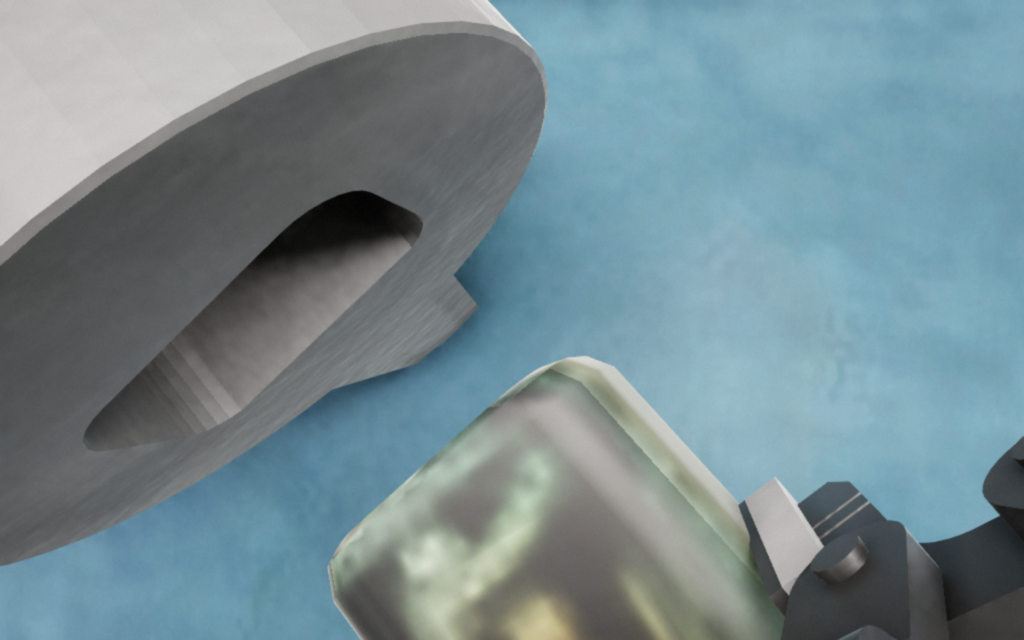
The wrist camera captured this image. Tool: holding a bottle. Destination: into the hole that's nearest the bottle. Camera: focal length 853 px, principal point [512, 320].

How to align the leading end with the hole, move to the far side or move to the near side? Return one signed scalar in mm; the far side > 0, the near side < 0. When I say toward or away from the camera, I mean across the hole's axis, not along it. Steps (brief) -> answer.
Leading end at [459, 449], hole at [267, 327]
Gap along the axis ≈ 31.8 mm
Pushed straight in, it lands at [319, 280]
Its miss has a component of 5.2 px to the near side
Scale that way ≈ 2.38 px/mm
Offset = 5.2 / 2.38 = 2.2 mm
Final answer: 2.2
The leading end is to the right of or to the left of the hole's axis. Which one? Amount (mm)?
right, 9.9 mm
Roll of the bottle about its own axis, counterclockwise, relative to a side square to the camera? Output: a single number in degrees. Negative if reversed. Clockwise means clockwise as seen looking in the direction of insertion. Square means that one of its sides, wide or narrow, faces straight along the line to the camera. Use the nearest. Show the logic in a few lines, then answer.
Across its leading end, its midline runs from [353, 545] to [572, 349]
Square to the camera, that would run from [339, 551] to [574, 353]
So it's rolled about 17° counterclockwise
Final answer: 17
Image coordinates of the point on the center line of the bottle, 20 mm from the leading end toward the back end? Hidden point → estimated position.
[554, 564]
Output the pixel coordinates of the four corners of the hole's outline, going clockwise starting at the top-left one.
[50, 460], [337, 176], [436, 223], [218, 431]
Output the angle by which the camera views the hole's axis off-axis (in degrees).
70°
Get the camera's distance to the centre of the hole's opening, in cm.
12.9 cm
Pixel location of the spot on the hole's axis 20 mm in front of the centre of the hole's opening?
[352, 432]
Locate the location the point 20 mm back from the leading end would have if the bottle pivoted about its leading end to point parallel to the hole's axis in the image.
[554, 564]
